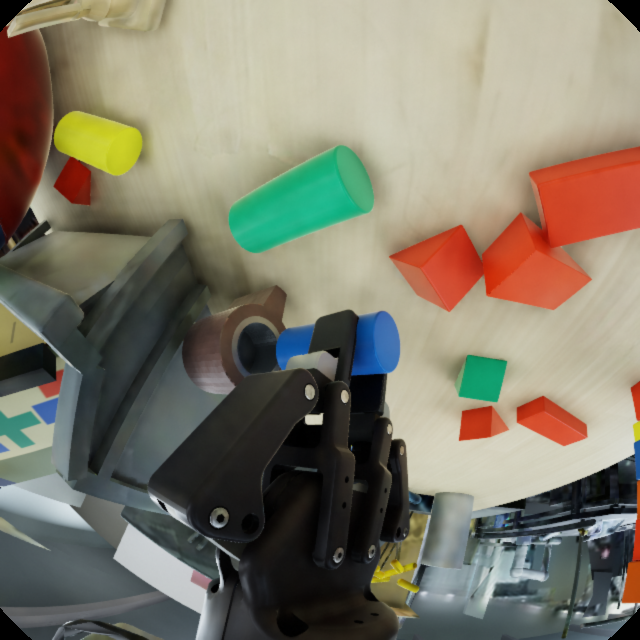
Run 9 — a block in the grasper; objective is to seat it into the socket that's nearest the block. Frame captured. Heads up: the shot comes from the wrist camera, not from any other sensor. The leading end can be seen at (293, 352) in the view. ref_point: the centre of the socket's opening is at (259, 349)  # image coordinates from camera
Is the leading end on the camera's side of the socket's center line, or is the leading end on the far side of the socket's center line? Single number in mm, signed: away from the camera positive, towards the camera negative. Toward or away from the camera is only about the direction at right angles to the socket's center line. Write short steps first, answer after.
Leading end at (293, 352), socket at (259, 349)
Gap along the axis ≈ 12.7 mm
Pushed straight in, it lands at (278, 354)
Its miss has a component of 18.7 px away from the camera
Scale that way ≈ 1.25 px/mm
Offset = 18.7 / 1.25 = 15.0 mm
So: 15.0
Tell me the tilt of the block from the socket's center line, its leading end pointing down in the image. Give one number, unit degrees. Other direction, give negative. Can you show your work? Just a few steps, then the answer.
Leading end at (293, 352)
50 mm back along its center line: (368, 343)
If it were straight, that would be at (368, 343)
The difference has a component of 0.3 px down in the image
At about 2.07 px/mm, that's 0.3 / 2.07 = 0.1 mm
Its tail end leans asin(0.1 / 50) = 0° that way
So: 0
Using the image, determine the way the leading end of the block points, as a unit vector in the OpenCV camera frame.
[-0.78, 0.15, 0.61]
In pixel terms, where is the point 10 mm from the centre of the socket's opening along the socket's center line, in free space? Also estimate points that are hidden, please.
(270, 347)
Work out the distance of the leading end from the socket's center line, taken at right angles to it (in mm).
15.6 mm
